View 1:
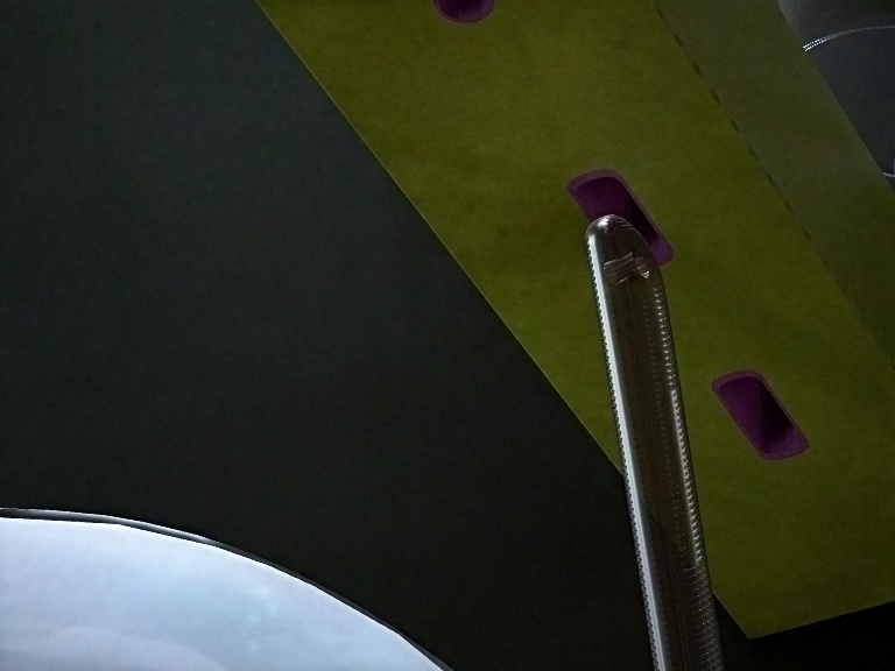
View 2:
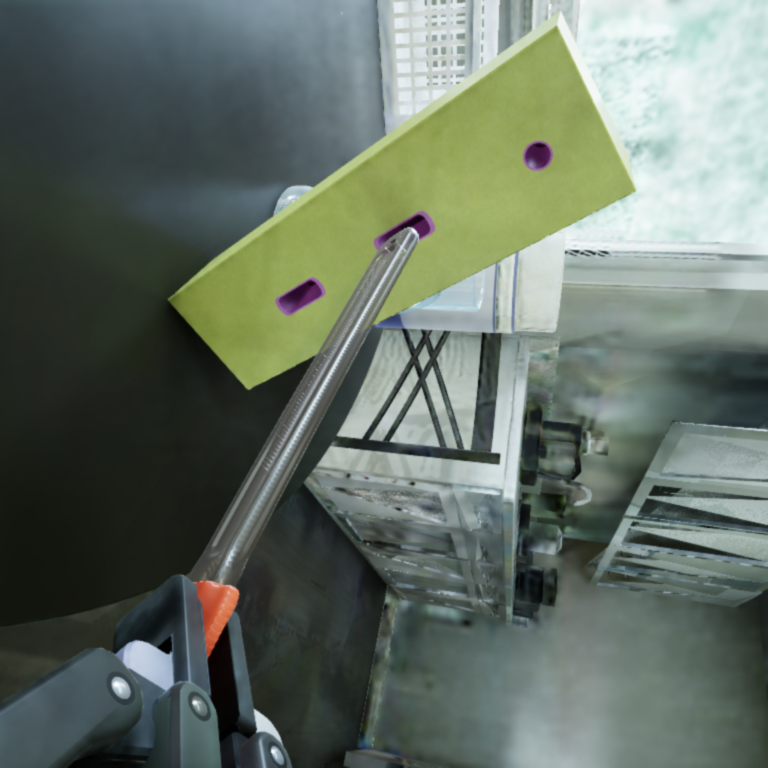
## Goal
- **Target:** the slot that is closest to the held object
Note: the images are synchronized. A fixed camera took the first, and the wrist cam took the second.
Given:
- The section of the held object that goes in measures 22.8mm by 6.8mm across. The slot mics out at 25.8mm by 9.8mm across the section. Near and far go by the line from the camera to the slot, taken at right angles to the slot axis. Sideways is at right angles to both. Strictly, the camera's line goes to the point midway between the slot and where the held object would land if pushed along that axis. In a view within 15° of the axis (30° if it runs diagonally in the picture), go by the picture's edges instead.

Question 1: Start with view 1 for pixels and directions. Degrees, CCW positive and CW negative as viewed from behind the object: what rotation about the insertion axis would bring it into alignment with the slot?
-4°
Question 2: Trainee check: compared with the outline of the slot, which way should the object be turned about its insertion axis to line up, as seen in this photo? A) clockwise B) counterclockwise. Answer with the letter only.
A
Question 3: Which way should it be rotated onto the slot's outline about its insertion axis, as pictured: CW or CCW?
CW
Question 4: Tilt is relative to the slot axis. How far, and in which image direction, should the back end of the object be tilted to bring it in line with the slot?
9° to the left
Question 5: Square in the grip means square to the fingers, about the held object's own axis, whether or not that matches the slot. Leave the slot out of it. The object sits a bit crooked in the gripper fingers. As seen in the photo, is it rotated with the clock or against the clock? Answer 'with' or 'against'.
against
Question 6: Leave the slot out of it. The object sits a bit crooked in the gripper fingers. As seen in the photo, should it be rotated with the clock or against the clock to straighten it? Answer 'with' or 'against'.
with
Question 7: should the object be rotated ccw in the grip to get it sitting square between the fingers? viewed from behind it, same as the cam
no
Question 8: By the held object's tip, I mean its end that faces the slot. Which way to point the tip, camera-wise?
Away from the camera.
